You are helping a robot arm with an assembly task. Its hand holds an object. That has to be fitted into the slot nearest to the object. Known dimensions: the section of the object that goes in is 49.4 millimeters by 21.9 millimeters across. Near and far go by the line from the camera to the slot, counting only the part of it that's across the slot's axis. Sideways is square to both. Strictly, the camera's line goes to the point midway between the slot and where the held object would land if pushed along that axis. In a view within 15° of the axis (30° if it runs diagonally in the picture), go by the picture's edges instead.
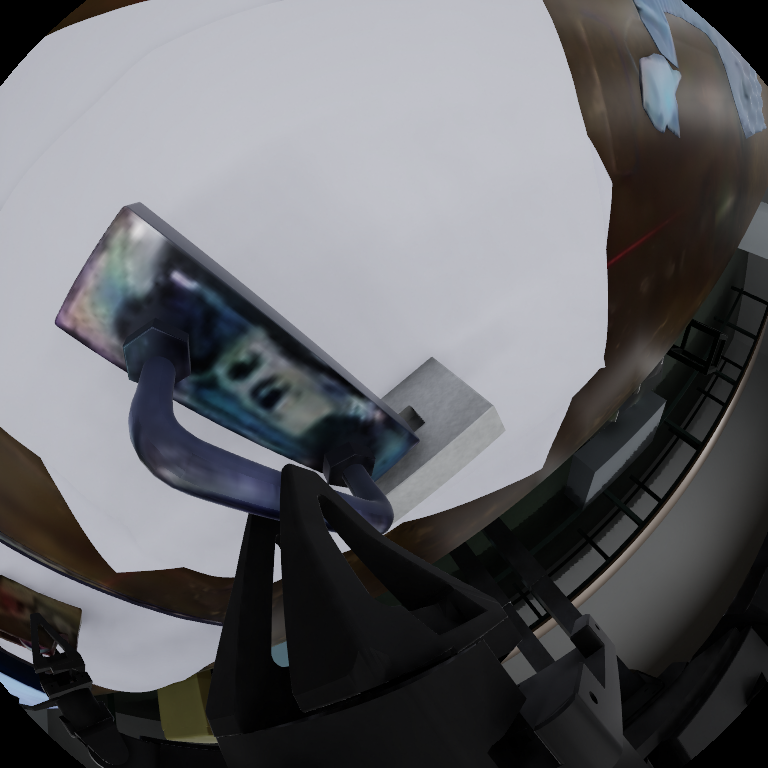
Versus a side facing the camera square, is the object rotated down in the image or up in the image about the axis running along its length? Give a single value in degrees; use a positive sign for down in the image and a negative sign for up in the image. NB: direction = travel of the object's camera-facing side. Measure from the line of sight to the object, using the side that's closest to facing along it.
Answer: 22.2
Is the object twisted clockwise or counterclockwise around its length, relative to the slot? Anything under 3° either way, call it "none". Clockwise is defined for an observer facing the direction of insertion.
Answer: none
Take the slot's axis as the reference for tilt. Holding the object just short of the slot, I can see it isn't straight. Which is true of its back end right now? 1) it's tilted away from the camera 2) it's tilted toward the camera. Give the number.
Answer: 2
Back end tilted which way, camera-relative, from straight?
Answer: Toward the camera.
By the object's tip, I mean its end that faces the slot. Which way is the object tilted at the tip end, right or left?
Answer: Right
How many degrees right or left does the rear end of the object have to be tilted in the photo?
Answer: 8.7° right.
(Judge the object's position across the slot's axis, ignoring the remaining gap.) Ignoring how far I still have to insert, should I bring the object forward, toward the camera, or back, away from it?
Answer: I should bring it back.
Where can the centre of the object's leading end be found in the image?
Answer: [385, 455]
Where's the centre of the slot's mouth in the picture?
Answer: [388, 436]
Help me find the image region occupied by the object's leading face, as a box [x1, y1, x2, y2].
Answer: [353, 419, 421, 491]
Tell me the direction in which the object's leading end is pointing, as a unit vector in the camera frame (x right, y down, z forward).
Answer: [0.56, 0.47, 0.69]
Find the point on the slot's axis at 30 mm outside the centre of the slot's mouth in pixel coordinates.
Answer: [365, 412]
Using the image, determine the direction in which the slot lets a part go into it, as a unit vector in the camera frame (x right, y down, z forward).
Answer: [0.51, 0.62, 0.60]
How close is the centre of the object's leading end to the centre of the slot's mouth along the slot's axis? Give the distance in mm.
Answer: 5.3 mm
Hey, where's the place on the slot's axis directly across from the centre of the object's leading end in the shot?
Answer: [385, 432]
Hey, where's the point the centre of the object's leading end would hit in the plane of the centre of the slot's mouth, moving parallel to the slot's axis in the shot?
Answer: [389, 459]
